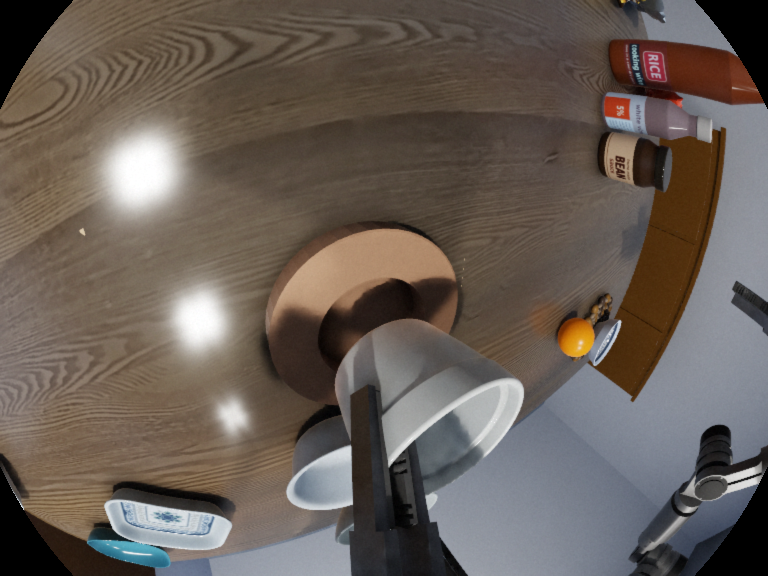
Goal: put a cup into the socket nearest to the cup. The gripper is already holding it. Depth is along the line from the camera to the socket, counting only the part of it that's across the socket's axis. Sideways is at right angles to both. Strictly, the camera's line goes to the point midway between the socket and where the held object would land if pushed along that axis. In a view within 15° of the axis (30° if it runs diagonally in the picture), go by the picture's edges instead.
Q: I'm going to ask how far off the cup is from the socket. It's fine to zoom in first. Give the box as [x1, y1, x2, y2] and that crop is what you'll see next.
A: [230, 190, 570, 530]
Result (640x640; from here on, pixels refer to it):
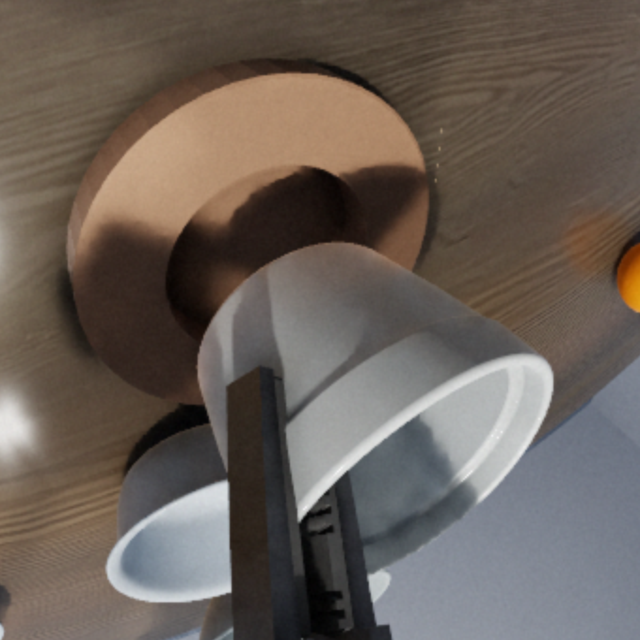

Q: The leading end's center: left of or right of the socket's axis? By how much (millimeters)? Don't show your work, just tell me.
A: 6.4 mm left

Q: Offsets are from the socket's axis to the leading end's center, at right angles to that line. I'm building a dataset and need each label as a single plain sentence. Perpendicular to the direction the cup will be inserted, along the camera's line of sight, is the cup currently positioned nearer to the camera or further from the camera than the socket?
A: It is positioned further from the camera.

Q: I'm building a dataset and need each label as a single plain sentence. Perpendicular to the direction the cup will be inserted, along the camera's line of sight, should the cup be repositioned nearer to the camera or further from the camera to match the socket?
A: It should be repositioned nearer to the camera.

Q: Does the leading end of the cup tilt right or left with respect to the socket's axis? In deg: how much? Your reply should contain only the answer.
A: 1 degree left

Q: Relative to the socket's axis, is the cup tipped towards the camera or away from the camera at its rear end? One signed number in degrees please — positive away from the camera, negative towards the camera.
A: 0

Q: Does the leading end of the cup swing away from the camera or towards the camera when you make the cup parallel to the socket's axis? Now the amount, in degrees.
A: 0 degrees

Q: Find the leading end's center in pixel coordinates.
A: [301, 336]

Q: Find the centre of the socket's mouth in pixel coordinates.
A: [273, 266]

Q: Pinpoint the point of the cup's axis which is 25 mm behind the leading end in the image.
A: [343, 388]

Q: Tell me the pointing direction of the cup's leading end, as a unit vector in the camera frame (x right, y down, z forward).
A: [-0.46, -0.41, 0.79]

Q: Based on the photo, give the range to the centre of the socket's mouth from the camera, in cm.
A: 19.2 cm

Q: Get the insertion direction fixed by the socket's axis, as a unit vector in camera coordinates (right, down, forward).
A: [-0.44, -0.42, 0.79]

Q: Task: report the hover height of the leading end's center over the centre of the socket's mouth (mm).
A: 29.9

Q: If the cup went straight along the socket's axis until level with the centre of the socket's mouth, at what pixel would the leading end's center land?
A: [263, 283]

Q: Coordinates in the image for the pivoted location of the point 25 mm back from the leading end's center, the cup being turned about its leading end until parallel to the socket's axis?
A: [341, 389]

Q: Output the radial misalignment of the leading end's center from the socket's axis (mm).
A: 7.4
